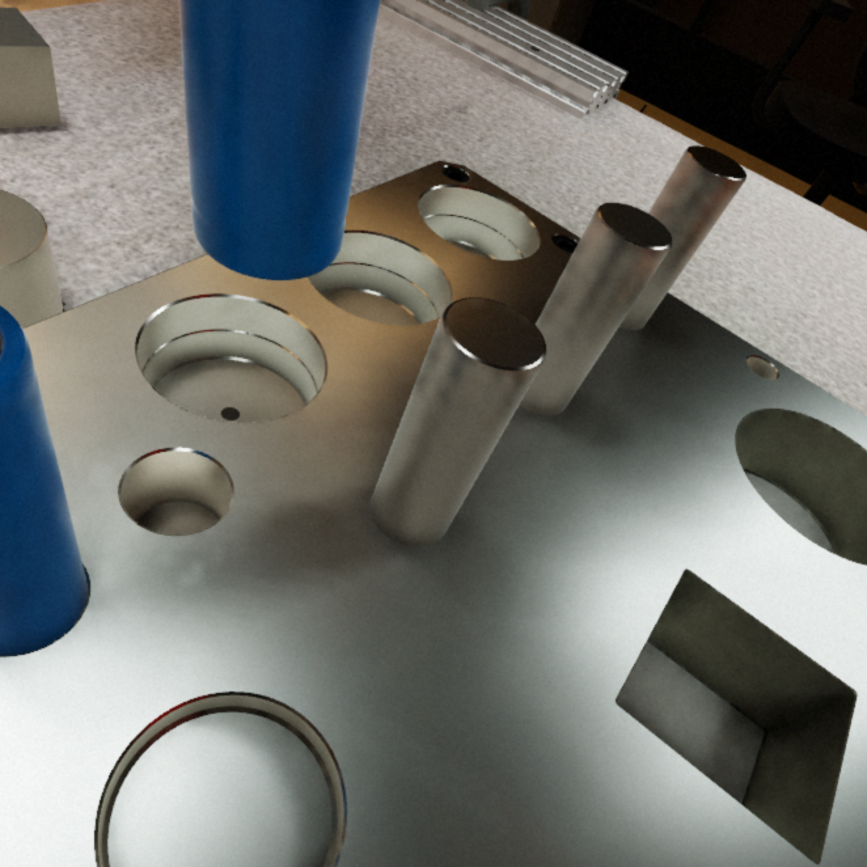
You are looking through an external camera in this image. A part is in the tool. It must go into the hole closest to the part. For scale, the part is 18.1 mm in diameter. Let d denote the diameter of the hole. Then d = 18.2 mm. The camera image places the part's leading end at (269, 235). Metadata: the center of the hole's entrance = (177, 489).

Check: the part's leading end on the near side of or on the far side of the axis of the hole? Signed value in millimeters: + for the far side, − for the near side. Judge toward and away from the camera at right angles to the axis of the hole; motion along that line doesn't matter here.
3.1
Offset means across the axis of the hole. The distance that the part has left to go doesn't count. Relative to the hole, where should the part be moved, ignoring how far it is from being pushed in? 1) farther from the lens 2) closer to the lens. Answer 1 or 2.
2
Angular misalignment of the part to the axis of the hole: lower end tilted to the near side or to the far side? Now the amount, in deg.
3° to the far side
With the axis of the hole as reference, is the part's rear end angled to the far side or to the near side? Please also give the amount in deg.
3° to the near side
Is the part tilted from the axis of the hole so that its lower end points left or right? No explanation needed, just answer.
Right
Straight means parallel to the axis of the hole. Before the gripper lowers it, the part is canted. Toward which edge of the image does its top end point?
Left
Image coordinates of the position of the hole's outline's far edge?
(180, 449)
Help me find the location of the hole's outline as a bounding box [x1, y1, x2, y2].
[120, 449, 231, 533]
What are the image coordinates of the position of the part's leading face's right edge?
(341, 242)
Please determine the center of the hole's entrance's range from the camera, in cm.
11.9 cm
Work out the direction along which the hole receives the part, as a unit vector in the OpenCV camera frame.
[-0.24, 0.59, 0.77]
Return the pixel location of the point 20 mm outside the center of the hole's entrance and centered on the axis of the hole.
(175, 410)
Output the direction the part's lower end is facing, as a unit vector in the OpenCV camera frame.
[-0.19, 0.54, 0.82]
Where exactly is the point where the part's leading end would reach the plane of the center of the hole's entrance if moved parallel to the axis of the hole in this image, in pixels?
(243, 479)
